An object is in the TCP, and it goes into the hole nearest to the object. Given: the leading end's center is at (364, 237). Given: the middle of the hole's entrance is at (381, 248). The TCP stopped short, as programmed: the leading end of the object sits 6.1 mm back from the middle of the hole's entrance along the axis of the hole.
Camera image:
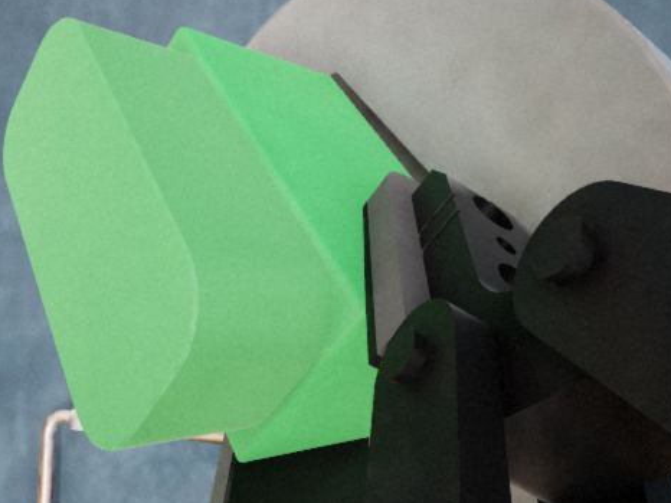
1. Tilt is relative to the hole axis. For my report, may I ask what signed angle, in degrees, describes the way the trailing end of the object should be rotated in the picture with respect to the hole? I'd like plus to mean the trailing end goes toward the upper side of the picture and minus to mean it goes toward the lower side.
-7°
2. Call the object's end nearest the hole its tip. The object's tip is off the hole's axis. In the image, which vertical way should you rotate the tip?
Up
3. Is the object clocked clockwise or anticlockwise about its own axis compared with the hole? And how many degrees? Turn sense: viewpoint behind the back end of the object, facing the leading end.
anticlockwise, 1°
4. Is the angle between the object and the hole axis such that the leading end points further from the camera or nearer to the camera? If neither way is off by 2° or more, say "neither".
nearer
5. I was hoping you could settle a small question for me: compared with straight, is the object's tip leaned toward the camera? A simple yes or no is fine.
Yes
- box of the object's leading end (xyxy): [255, 75, 525, 432]
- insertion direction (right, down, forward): [0.59, 0.02, 0.81]
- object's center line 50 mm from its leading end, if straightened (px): (144, 249)
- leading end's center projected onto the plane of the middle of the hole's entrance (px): (382, 236)
